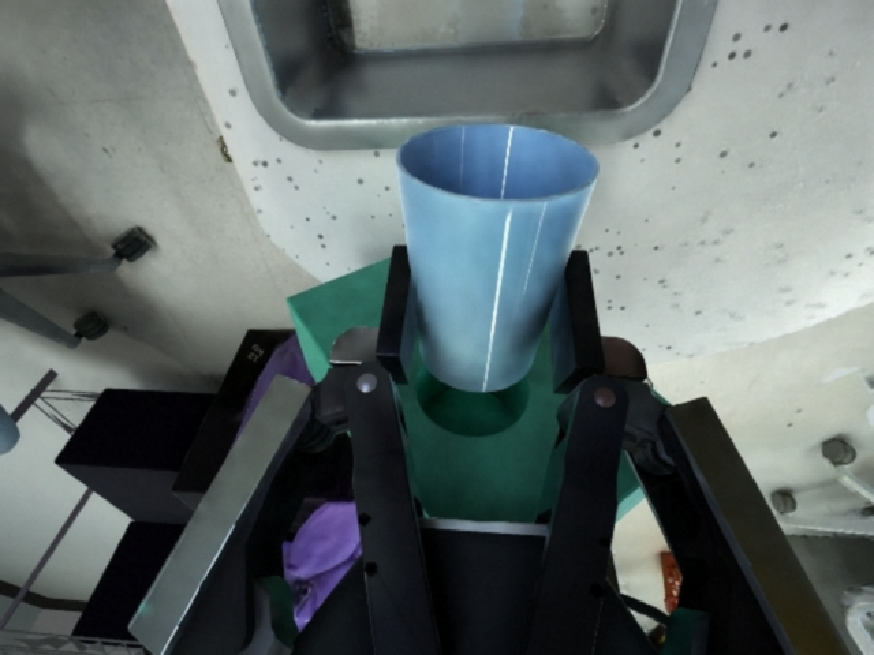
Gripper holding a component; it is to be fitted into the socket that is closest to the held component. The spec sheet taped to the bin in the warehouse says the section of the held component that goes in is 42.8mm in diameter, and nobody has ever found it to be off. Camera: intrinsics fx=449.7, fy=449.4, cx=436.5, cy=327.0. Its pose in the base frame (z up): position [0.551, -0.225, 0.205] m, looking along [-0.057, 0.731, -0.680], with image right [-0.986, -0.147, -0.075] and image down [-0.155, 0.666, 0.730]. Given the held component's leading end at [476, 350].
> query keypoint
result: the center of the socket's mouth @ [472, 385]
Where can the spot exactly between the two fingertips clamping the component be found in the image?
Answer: [484, 262]

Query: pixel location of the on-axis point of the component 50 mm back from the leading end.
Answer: [489, 216]

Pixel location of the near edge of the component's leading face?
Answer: [470, 393]

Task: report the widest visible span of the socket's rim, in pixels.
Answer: 115 px

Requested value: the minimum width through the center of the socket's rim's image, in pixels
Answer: 93 px

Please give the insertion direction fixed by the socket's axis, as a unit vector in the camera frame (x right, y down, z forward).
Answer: [-0.01, 0.68, 0.73]

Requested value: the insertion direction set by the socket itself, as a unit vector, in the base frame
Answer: [-0.13, 0.99, 0.00]

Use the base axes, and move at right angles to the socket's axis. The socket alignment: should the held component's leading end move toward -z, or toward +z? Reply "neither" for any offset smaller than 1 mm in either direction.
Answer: -z

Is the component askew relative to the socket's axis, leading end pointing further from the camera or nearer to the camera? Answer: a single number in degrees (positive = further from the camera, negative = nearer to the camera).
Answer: -5

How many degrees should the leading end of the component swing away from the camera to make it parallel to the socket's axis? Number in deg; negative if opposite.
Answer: +5

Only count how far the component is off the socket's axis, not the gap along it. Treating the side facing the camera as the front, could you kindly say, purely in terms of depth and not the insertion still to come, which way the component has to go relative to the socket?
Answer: Toward the back

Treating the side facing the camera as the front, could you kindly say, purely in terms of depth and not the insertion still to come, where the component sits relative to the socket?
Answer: In front of it

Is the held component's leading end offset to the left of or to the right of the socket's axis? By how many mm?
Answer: Left, 0.1 mm

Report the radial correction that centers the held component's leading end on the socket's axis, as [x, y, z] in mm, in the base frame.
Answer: [-0.3, 0.0, -3.1]

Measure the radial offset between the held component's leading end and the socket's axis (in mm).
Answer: 3.1 mm
